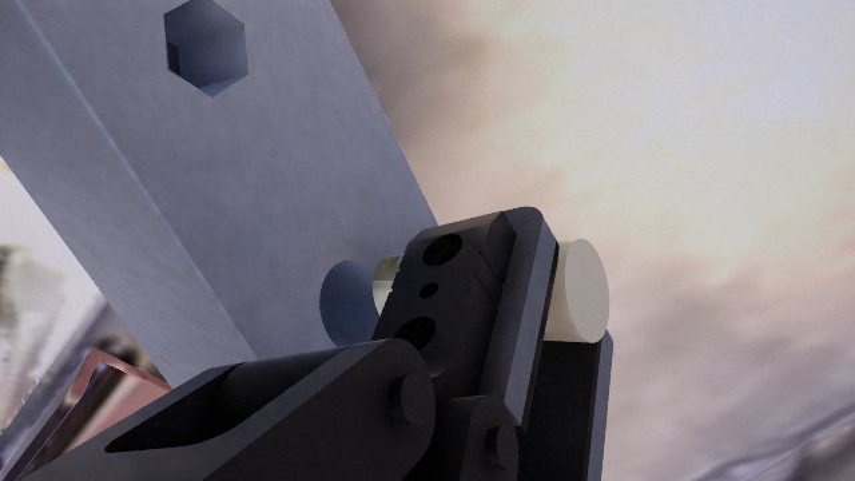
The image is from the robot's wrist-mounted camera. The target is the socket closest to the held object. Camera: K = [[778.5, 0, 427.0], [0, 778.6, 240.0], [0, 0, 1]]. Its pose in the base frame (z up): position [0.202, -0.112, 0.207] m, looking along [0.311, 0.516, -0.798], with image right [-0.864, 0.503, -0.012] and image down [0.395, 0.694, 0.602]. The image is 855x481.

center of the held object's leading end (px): (397,294)
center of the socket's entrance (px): (357,308)
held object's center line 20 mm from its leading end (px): (487,293)
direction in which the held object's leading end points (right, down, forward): [-0.80, 0.05, 0.60]
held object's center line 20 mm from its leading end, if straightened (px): (478,300)
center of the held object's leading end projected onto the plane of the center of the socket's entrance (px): (358,292)
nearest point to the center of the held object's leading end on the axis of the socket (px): (395,311)
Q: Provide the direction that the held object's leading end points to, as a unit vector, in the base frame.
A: [0.90, -0.06, -0.43]
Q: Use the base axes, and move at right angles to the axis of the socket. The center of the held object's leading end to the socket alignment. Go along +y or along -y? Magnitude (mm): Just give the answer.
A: 2 mm +y
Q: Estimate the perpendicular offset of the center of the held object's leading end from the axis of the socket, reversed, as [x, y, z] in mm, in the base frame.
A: [1.4, 2.0, 2.2]
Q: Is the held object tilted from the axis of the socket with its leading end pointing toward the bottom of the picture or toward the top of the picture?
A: down
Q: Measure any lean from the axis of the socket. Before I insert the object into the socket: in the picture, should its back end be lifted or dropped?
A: Dropped
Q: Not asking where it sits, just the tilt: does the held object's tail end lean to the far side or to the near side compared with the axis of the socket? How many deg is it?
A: 7° to the far side
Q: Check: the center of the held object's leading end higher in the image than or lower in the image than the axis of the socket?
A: higher
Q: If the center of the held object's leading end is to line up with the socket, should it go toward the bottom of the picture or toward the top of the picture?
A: down
